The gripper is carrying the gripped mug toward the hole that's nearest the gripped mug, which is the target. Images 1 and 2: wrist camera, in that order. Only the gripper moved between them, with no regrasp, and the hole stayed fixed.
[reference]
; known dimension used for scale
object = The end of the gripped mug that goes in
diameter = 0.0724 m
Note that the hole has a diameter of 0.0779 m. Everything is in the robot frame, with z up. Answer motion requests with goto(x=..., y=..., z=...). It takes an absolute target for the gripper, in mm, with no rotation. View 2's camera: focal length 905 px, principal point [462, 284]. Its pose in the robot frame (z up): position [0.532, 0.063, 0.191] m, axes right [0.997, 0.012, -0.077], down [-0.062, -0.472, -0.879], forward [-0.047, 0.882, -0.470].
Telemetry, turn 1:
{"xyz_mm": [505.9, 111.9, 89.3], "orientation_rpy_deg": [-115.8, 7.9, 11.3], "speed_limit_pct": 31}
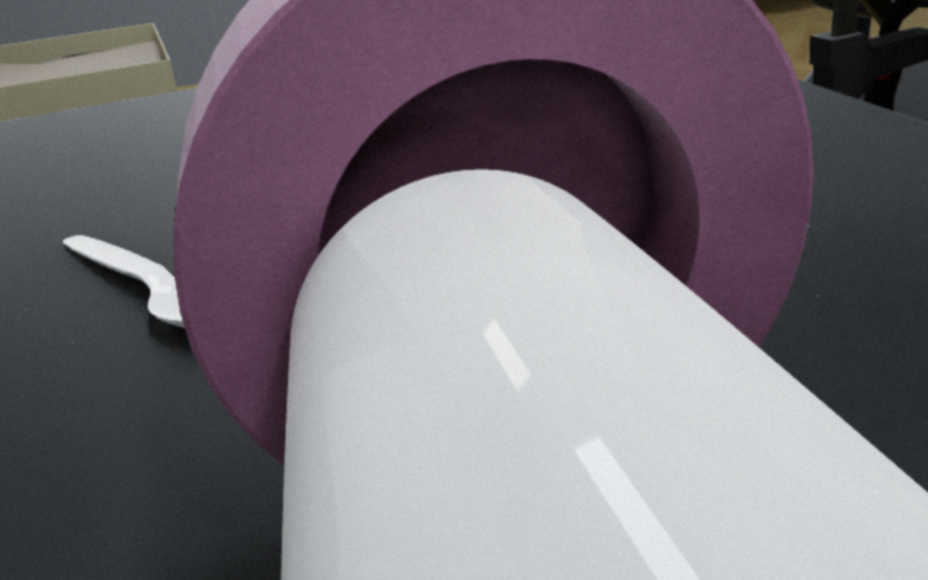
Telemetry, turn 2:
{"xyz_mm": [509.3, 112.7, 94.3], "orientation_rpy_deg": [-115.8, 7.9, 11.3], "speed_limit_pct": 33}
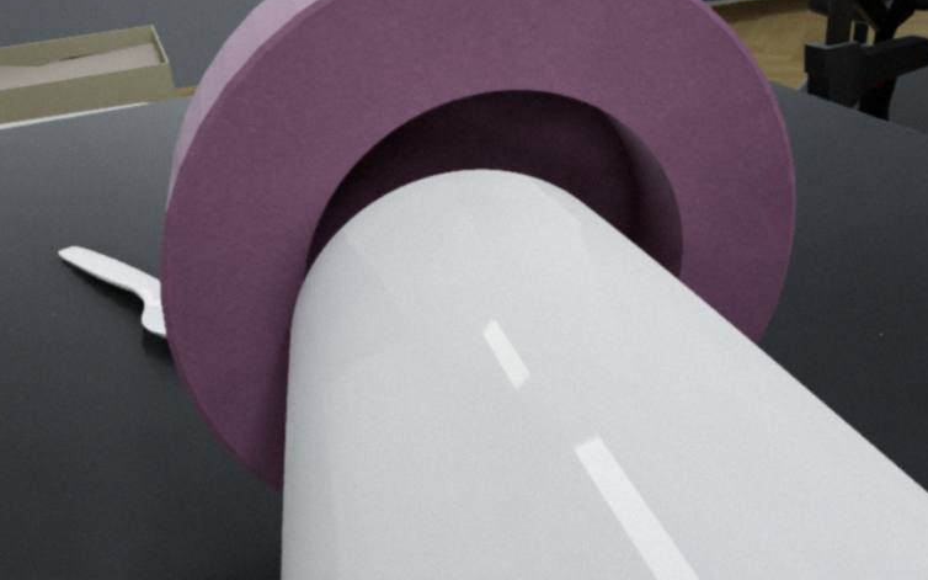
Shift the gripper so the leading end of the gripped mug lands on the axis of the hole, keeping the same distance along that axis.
goto(x=517.6, y=114.8, z=102.2)
